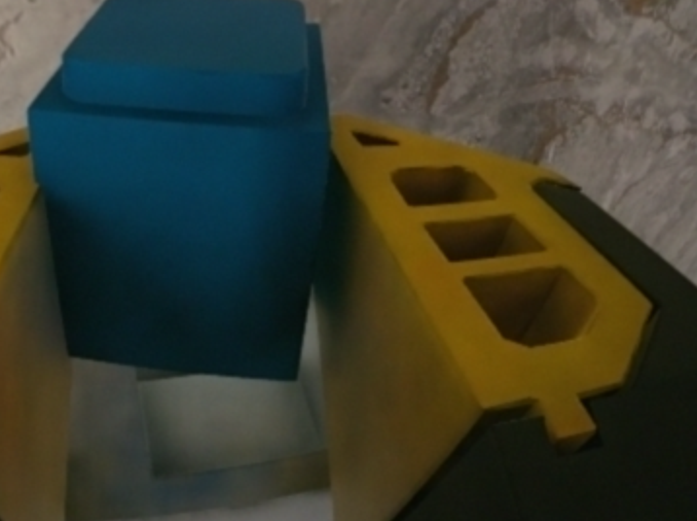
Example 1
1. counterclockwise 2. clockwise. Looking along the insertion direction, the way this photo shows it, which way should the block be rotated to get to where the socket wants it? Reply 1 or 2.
1

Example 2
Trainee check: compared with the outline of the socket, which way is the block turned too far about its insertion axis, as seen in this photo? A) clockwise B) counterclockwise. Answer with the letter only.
A

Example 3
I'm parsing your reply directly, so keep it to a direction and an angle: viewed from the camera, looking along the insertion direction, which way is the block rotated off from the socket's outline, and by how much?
clockwise 17.1°

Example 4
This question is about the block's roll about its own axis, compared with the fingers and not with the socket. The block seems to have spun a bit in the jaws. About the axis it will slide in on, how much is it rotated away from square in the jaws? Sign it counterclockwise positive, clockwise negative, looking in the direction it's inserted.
-8.4°

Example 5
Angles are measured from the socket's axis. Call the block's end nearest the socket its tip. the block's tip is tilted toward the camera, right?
yes

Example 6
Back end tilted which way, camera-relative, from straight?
Away from the camera.

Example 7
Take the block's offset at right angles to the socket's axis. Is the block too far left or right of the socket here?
left

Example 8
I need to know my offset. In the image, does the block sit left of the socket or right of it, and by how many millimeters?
Left of it, 8.0 mm
